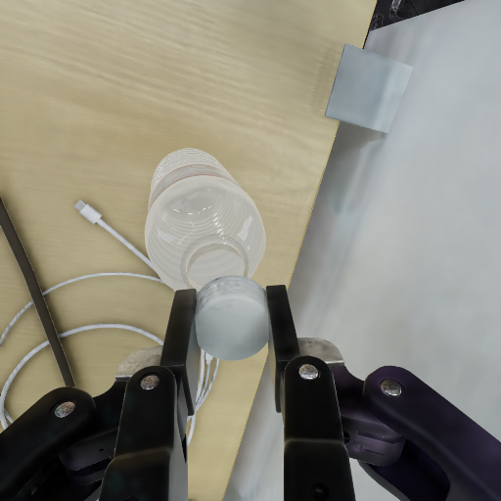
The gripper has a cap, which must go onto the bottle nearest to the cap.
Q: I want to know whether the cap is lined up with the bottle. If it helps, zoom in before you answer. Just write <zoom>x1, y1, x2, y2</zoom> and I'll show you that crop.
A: <zoom>130, 210, 320, 400</zoom>
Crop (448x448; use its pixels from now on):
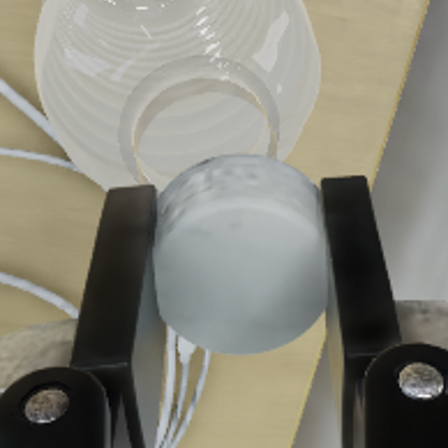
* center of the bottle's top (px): [202, 141]
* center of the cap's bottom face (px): [241, 237]
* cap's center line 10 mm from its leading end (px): [241, 274]
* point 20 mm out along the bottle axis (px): [218, 192]
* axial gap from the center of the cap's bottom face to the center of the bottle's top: 31.7 mm
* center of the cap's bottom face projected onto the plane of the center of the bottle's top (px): [213, 148]
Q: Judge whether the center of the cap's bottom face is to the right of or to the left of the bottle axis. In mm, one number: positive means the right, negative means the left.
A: 1.4
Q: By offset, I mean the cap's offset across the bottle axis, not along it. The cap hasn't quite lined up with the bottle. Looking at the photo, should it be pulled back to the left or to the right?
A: It should be pulled back to the left.
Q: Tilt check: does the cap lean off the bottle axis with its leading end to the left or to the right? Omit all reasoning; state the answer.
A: right
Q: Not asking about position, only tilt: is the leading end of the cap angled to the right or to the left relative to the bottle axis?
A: right
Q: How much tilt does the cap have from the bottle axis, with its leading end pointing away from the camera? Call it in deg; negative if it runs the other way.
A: 2
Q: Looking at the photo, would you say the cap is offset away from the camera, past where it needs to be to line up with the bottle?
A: Yes
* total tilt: 9°
